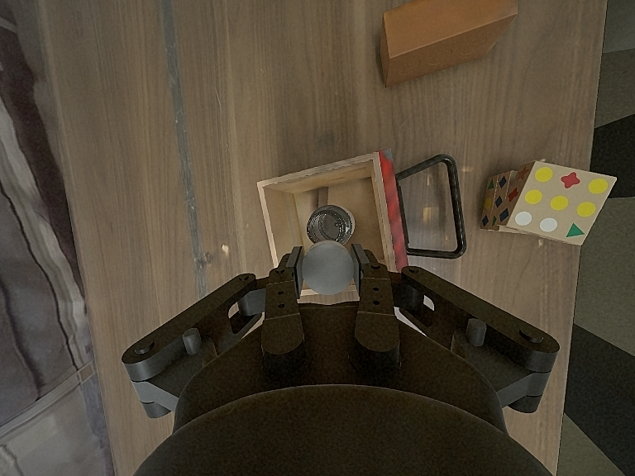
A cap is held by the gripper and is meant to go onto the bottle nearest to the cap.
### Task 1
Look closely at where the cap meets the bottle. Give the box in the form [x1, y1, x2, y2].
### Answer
[250, 180, 410, 340]
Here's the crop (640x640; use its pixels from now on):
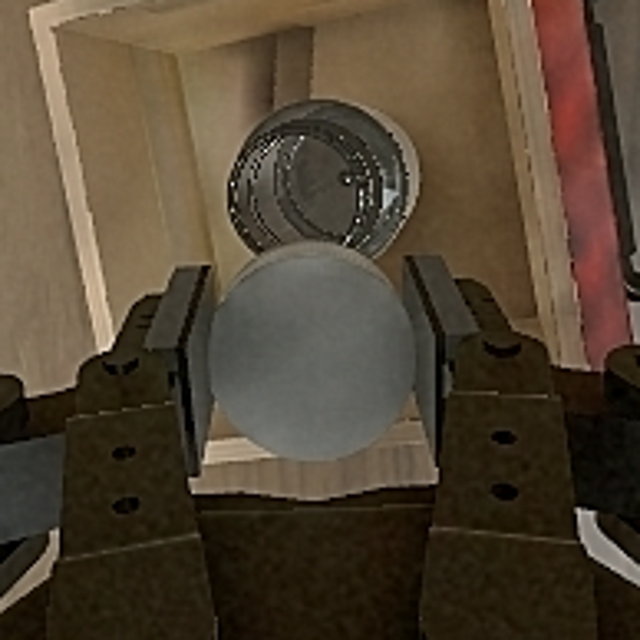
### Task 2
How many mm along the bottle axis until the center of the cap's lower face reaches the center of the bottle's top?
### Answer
Unclear when looking along the axis: about 26 to 46 mm. A side view would help.
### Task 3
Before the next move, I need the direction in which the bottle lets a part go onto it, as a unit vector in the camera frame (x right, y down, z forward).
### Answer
[0.24, -0.12, 0.96]
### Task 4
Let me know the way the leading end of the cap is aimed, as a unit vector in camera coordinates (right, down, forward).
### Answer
[0.04, -0.12, 0.99]
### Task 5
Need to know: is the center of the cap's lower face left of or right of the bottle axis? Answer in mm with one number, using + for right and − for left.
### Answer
9.9
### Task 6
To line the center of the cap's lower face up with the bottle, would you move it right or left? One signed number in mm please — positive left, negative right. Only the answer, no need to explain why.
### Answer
9.9
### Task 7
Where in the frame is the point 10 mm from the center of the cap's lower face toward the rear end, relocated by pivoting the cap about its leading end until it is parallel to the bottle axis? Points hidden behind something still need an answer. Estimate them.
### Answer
x=299, y=347
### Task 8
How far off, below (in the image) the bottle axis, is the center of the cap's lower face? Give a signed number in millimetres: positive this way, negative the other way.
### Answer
23.4
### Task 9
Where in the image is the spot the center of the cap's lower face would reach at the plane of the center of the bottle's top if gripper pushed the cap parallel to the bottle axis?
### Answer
x=336, y=301
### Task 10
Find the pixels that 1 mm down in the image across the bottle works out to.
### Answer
4.4
